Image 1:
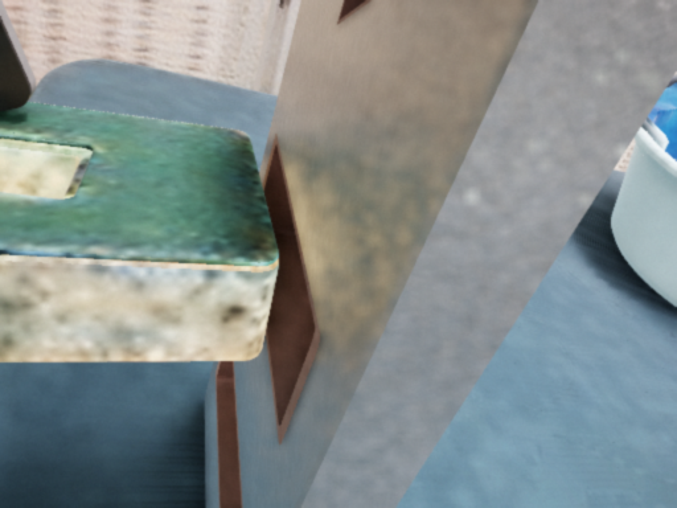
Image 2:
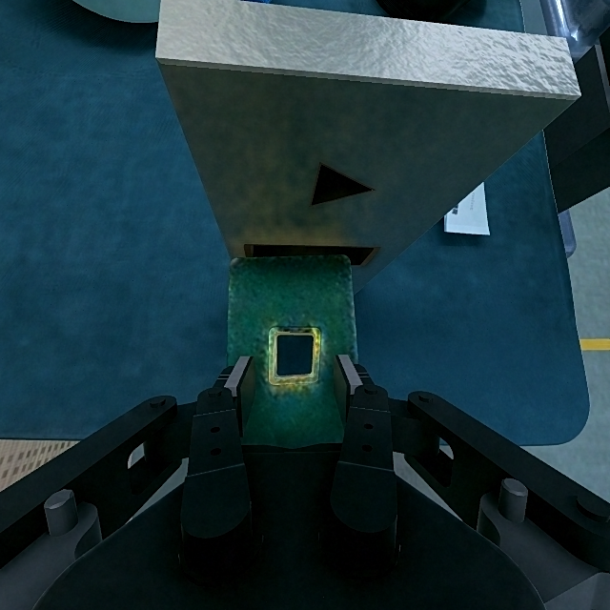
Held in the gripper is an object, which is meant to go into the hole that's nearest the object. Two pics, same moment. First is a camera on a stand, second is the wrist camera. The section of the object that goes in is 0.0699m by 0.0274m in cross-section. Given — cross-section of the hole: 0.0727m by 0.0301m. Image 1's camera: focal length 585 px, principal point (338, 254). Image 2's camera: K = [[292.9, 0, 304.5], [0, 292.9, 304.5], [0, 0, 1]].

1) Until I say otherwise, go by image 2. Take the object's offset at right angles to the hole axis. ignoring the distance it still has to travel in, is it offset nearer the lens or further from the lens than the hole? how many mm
nearer the lens, 2.2 mm
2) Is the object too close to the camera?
Yes.
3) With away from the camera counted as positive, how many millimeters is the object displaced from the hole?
-2.2 mm
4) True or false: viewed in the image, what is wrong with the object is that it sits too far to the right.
False
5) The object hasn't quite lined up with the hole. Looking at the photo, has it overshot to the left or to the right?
It has overshot to the left.
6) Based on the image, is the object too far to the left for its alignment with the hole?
Yes
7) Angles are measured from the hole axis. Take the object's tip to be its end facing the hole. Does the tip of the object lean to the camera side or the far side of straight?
It leans to the camera side, by 3°.
